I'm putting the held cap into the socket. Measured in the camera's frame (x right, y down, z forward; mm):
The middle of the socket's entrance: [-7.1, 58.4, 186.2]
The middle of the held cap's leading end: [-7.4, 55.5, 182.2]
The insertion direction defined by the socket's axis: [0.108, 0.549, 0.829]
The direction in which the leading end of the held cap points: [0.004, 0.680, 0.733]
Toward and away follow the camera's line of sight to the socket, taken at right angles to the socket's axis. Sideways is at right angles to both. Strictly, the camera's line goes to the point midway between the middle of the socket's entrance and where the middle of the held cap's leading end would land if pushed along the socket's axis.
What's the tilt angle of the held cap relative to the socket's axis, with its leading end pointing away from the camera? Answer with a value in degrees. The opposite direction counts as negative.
-6
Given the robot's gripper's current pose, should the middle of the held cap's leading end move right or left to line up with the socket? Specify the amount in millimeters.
0 mm
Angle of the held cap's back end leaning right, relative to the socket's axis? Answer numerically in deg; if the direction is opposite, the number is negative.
10
